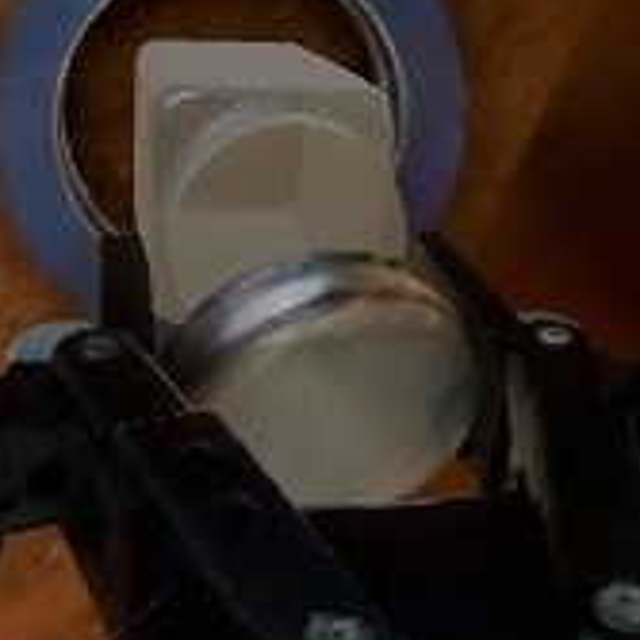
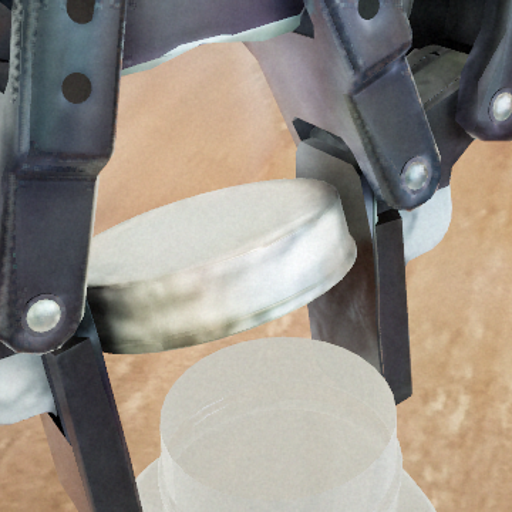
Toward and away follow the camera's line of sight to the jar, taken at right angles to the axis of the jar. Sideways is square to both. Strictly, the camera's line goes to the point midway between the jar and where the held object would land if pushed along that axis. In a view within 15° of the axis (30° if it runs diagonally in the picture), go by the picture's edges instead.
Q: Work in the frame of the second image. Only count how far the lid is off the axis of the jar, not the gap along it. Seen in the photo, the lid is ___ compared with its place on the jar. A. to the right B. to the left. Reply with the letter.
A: B
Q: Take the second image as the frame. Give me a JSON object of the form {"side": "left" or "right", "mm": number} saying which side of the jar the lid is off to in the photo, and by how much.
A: {"side": "left", "mm": 8}
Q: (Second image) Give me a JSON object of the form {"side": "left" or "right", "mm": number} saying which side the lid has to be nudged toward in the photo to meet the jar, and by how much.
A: {"side": "right", "mm": 8}
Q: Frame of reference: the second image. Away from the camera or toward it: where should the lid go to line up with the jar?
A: Toward it
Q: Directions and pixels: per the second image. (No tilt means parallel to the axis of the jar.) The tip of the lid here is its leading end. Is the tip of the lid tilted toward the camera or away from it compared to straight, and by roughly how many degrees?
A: Toward the camera, 16°
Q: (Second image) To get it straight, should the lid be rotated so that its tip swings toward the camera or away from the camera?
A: Away from the camera
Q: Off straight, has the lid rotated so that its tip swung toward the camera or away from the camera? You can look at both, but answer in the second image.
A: Toward the camera
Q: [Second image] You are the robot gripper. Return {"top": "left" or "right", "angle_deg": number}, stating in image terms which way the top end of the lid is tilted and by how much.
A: {"top": "left", "angle_deg": 13}
